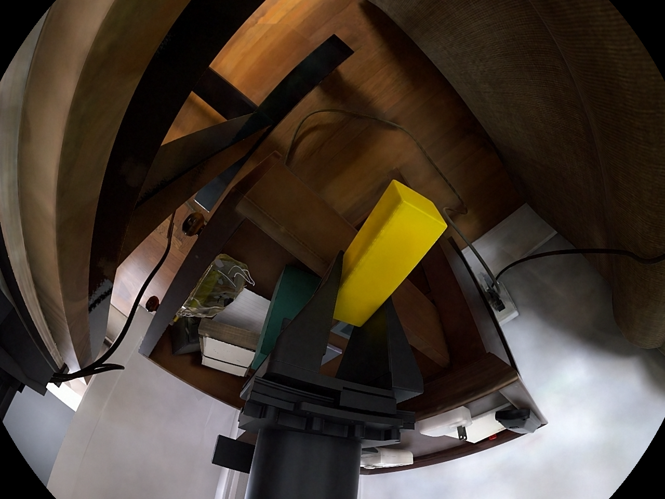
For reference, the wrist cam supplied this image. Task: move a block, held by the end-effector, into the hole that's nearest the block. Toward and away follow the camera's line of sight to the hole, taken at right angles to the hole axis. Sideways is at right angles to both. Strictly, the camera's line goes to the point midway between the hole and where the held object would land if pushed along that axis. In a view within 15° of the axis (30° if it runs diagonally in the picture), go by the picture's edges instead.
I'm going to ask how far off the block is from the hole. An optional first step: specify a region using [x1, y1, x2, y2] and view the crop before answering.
[180, 190, 450, 460]
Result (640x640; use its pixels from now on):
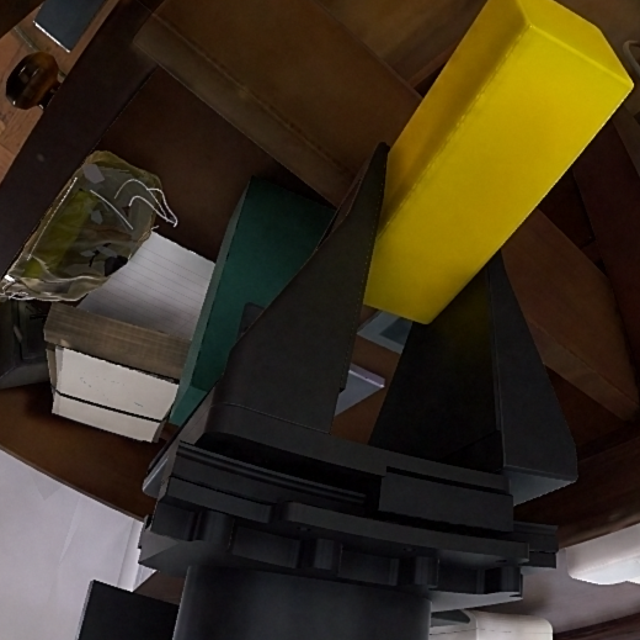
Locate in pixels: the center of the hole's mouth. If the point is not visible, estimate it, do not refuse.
(277, 347)
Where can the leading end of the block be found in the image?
(384, 272)
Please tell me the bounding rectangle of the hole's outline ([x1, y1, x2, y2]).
[233, 304, 317, 392]
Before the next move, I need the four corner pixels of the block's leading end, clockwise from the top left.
(341, 219), (426, 252), (429, 328), (334, 295)
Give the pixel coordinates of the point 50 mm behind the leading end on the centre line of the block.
(489, 139)
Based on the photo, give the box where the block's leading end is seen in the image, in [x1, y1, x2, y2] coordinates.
[334, 219, 429, 328]
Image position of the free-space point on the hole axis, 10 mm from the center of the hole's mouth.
(287, 334)
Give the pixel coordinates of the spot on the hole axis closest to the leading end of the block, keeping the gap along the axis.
(370, 220)
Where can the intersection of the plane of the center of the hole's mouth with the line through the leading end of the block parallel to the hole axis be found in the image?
(283, 393)
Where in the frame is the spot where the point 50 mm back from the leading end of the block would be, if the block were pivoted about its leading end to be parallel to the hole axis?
(490, 138)
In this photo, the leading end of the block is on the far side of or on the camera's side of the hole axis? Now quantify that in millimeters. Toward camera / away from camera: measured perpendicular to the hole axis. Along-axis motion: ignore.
Camera's side, 14.7 mm
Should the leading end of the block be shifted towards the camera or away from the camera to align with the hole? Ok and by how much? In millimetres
Away, 14.7 mm
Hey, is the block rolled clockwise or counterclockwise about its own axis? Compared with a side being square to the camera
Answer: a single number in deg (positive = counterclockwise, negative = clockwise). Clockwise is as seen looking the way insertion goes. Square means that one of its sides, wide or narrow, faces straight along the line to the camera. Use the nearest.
27.0
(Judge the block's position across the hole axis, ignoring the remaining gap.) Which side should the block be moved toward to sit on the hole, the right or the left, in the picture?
left
